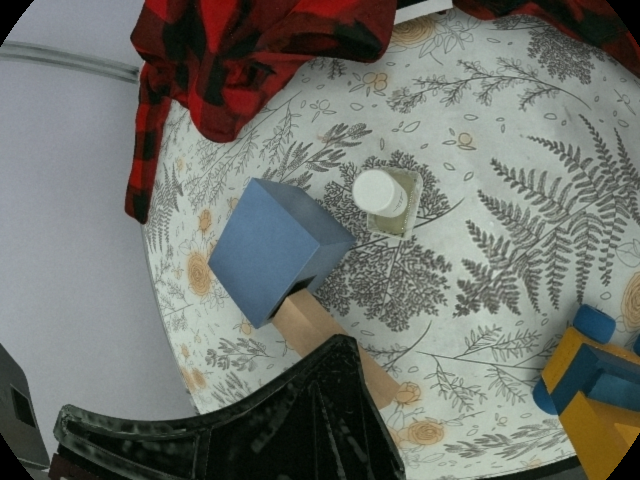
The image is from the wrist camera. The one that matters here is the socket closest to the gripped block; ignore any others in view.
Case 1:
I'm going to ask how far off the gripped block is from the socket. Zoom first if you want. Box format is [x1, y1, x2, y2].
[210, 250, 400, 440]
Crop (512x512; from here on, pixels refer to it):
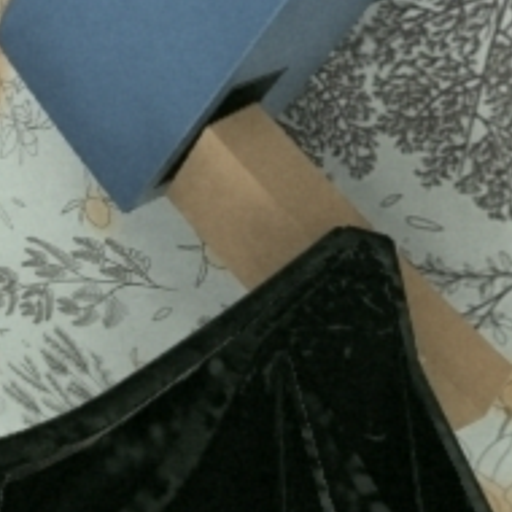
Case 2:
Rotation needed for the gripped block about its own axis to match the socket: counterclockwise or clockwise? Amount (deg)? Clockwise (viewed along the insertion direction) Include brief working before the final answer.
Across its leading end, its midline runs from (183, 162) to (232, 136)
Matched to the socket, that would run from (186, 158) to (229, 140)
So it's rolled about 11° counterclockwise
Final answer: clockwise, 11°
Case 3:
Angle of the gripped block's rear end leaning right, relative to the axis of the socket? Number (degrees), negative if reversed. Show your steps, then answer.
Leading end at (208, 149)
50 mm back along its center line: (375, 329)
If it were straight, that would be at (376, 327)
The difference has a component of 2.3 px left
At about 5.06 px/mm, that's 2.3 / 5.06 = 0.5 mm
Its rear end leans asin(0.5 / 50) = 1° that way, so its leading end points right
Final answer: -1
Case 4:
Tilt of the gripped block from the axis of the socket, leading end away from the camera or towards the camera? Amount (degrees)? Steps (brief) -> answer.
If it were straight, the gripped block would be seen about 76° from end-on
It's seen about 75° from end-on
Its rear end leans 76 - 75 = 1° towards the camera, so its leading end points away from the camera
Final answer: away, 1°
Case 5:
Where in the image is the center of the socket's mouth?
(220, 128)
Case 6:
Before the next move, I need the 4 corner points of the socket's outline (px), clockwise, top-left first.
(231, 90), (282, 72), (212, 159), (159, 183)
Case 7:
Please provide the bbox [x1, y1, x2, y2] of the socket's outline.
[159, 72, 282, 183]
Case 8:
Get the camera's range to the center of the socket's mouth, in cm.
14.8 cm
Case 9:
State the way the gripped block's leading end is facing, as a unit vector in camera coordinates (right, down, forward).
[-0.67, -0.66, 0.35]
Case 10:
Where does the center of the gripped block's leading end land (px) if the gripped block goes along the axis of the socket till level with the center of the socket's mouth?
(202, 141)
